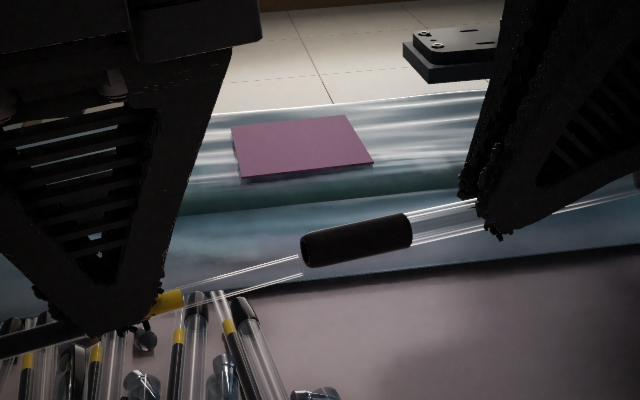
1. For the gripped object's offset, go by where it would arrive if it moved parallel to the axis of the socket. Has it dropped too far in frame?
Yes
